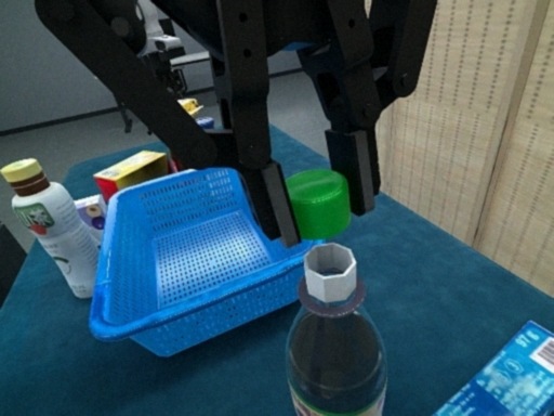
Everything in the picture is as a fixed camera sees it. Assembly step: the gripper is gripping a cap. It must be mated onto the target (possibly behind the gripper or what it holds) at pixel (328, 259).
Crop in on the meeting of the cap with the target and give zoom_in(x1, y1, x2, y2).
zoom_in(260, 160, 410, 310)
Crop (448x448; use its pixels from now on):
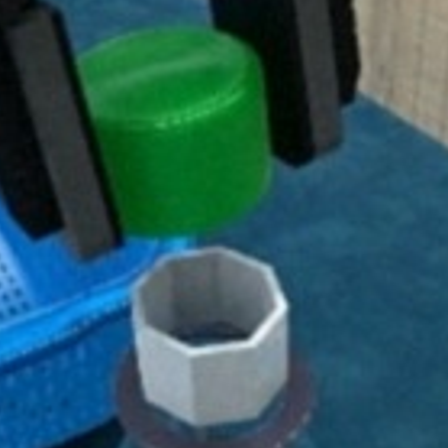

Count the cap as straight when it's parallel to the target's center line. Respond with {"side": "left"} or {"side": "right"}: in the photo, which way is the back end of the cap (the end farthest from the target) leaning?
{"side": "left"}

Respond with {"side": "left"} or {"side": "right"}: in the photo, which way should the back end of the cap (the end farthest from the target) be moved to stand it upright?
{"side": "right"}

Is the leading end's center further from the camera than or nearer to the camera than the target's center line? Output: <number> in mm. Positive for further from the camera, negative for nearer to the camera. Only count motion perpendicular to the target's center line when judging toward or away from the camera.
9

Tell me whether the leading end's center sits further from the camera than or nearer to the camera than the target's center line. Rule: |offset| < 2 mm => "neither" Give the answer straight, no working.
Further

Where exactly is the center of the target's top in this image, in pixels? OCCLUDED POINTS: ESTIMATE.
(206, 297)

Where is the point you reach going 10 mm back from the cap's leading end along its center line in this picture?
(163, 122)

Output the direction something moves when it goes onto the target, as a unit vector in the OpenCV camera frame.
[0.14, 0.83, 0.54]

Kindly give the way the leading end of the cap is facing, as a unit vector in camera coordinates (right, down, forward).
[0.20, 0.82, 0.53]

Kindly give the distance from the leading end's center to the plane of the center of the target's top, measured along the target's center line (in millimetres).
17

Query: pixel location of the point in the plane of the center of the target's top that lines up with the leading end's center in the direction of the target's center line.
(178, 260)

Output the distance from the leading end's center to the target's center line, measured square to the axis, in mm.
10

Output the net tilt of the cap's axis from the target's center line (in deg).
3.8
